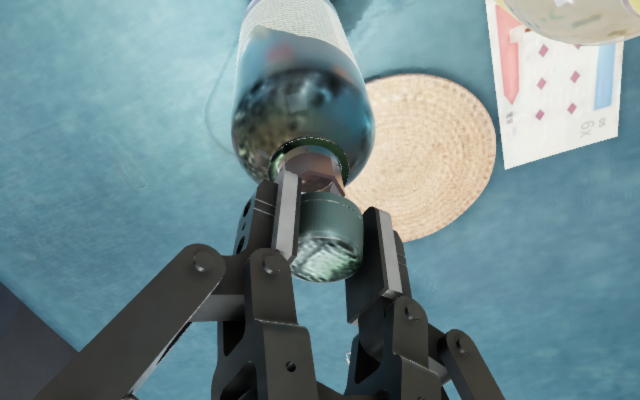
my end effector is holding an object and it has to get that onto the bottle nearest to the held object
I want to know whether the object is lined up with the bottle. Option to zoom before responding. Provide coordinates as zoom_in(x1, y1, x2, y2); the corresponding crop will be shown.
zoom_in(270, 130, 420, 280)
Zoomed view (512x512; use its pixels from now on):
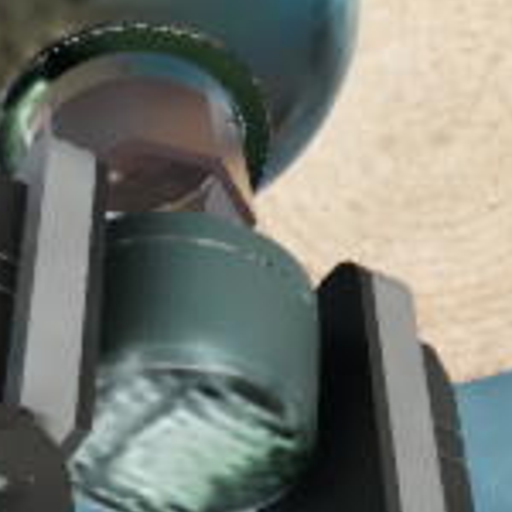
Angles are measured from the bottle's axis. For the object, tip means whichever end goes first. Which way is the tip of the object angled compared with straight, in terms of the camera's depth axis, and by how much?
Toward the camera, 12°
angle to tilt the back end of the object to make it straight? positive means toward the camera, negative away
+12°
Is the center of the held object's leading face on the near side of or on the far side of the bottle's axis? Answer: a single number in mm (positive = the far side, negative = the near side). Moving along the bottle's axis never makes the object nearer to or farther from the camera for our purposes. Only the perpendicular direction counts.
3.7
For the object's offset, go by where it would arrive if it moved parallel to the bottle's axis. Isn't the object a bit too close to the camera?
No
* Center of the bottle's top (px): (144, 234)
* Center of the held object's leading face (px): (177, 302)
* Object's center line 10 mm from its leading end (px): (171, 380)
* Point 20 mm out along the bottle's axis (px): (159, 353)
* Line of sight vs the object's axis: 51°
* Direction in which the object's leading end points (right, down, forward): [0.06, -0.75, 0.66]
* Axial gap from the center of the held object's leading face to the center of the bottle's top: 7.6 mm
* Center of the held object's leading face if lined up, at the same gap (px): (150, 277)
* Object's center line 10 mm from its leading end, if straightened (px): (186, 364)
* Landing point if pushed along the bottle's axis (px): (171, 259)
